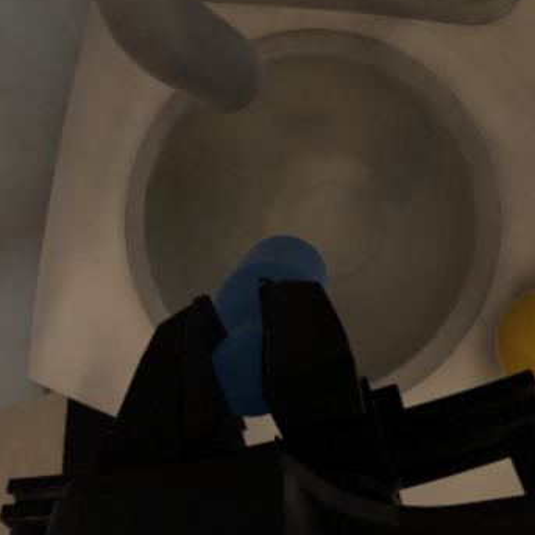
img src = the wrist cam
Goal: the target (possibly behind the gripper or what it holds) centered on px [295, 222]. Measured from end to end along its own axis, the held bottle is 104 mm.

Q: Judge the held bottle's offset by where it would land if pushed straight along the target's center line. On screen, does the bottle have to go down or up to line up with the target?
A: Up

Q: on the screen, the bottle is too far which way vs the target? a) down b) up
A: a

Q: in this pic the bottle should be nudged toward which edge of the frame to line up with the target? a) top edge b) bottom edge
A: a

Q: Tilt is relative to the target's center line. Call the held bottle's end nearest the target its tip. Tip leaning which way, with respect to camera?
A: Away from the camera.

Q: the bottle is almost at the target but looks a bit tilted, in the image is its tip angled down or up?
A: its tip is angled up.

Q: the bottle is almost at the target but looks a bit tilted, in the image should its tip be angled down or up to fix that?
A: its tip should be angled down.
